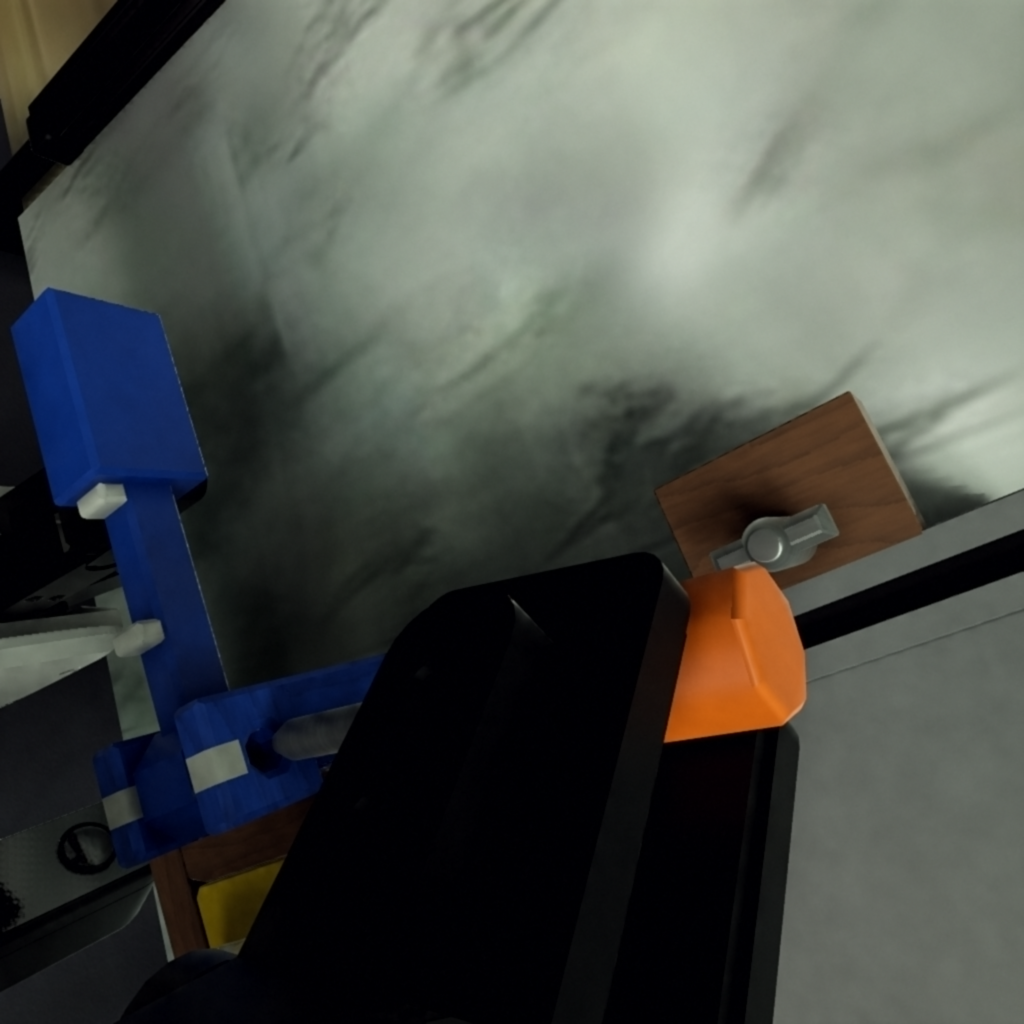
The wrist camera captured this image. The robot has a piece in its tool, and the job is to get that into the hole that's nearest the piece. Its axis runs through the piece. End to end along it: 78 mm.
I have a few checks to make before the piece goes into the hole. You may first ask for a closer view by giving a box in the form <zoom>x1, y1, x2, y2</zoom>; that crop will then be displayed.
<zoom>200, 670, 350, 820</zoom>
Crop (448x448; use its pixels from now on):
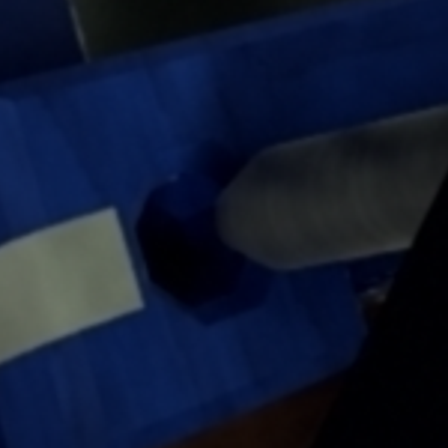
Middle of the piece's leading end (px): (234, 217)
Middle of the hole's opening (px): (207, 230)
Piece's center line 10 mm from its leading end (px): (361, 190)
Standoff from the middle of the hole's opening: 1.9 mm
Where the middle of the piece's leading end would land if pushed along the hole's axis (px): (210, 228)
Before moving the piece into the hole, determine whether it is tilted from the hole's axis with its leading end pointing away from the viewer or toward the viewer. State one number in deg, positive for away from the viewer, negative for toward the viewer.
5
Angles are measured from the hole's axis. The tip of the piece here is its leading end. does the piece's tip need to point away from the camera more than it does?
no
